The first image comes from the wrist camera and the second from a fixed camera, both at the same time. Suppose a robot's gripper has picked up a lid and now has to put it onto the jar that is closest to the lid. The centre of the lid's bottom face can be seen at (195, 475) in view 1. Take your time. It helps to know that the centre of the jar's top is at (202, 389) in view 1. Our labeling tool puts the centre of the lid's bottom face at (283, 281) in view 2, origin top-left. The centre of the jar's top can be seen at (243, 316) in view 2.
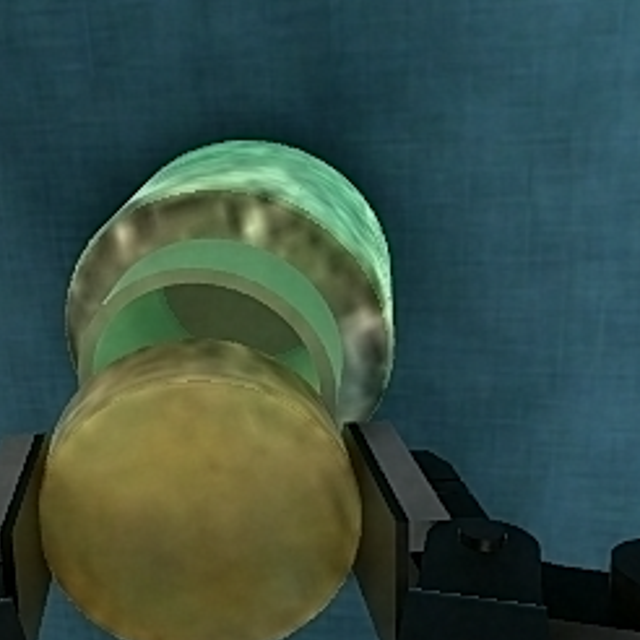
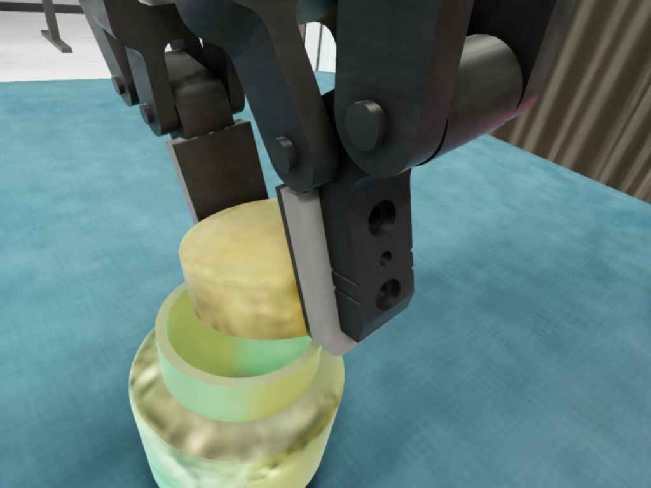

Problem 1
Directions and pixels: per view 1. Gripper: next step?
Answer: Tilt the lid's back end 11° left and 8° away from the camera, pivoting on its leading end. Move the lid 3.7 mm left and 10.9 mm towards the camera. Then guide it straight on.
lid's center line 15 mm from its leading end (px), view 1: (198, 528)
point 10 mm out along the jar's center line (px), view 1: (190, 421)
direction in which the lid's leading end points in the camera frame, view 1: [0.06, -0.33, 0.94]
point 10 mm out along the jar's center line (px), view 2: (244, 287)
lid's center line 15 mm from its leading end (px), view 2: (277, 229)
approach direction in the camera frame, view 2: [-0.13, 0.81, 0.57]
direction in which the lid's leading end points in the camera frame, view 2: [0.06, 0.89, 0.45]
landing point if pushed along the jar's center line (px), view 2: (281, 301)
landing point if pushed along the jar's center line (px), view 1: (204, 451)
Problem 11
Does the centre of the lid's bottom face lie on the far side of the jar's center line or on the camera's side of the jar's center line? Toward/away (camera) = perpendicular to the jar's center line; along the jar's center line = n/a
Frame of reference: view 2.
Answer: far side
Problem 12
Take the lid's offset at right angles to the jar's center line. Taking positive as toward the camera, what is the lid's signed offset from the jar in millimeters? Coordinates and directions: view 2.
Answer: -6.2 mm
